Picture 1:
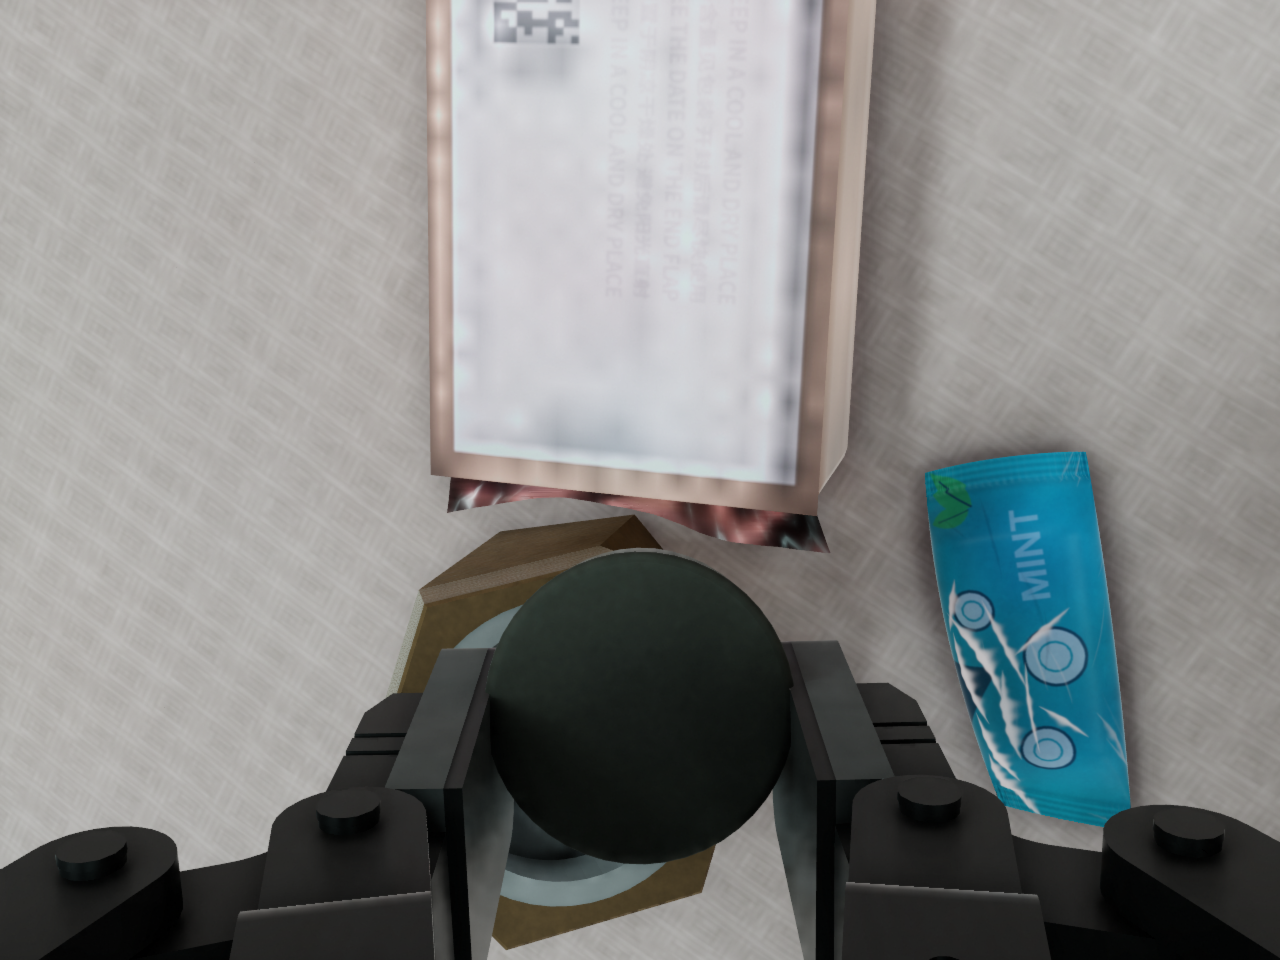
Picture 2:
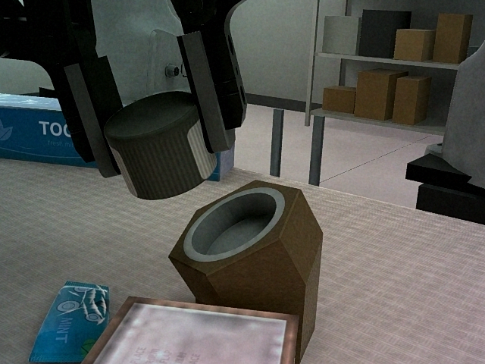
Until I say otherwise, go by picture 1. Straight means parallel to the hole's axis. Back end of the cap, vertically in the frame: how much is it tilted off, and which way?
2°, up
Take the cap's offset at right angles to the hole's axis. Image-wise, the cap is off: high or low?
High
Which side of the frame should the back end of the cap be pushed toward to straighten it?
Right
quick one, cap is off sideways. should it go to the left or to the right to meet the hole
to the left
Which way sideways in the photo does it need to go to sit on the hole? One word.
left
